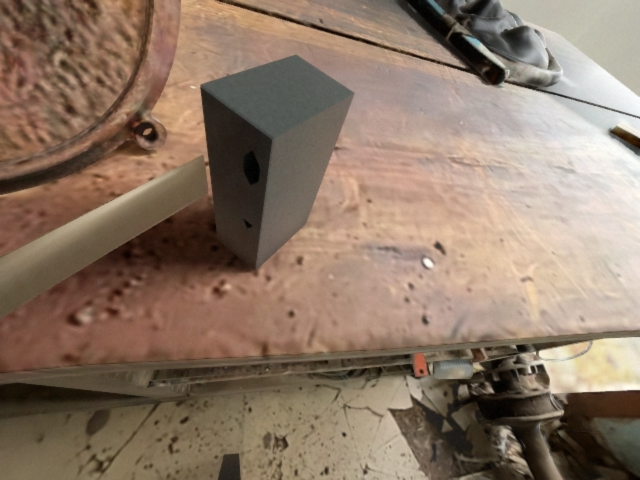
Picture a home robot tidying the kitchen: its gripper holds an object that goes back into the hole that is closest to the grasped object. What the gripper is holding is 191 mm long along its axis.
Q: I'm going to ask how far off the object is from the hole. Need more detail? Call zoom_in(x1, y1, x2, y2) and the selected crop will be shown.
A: zoom_in(0, 0, 310, 310)
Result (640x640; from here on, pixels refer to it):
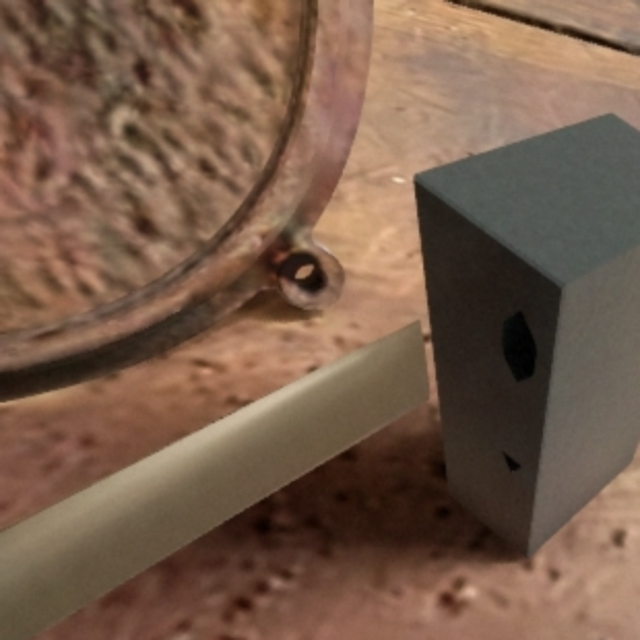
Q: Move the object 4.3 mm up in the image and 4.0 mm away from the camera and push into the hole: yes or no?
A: No. That move goes the wrong way. Shift the object 4.3 mm down in the image and 4.0 mm away from the camera. Then slide it straight in.
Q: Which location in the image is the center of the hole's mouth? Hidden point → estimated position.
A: [518, 349]
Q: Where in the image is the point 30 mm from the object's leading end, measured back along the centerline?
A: [142, 516]
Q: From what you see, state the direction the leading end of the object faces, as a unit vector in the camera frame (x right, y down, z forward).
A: [0.58, -0.59, 0.57]
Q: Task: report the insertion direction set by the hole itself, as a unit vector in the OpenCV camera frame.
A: [0.57, -0.59, 0.57]
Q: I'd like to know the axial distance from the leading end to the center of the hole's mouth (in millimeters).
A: 14.8 mm
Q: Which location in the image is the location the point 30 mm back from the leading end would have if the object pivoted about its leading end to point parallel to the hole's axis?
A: [145, 518]
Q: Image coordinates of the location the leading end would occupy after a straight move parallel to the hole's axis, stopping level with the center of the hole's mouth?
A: [515, 312]
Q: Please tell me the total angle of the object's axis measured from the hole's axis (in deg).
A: 1°
